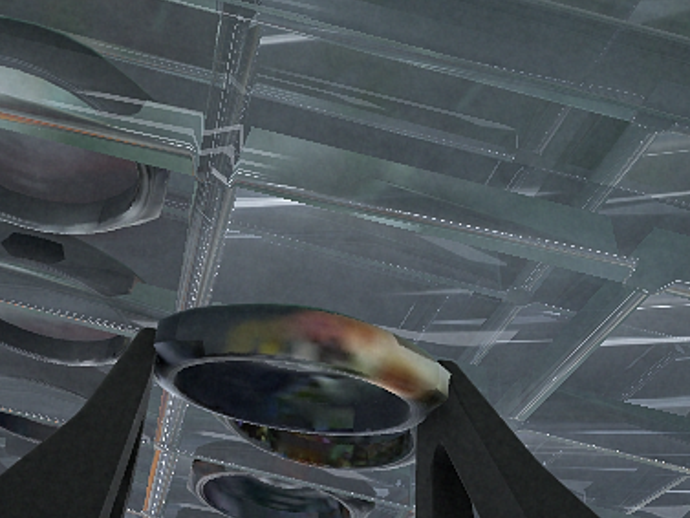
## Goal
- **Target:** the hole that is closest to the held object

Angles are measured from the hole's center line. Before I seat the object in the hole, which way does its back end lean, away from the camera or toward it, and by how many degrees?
Away from the camera, by 10.3 degrees.
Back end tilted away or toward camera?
away
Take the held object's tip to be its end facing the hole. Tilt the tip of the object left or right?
Right
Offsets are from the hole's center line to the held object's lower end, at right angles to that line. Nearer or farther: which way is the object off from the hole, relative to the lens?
Farther
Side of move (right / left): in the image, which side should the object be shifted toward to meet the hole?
Right
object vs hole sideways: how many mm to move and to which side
14 mm, right
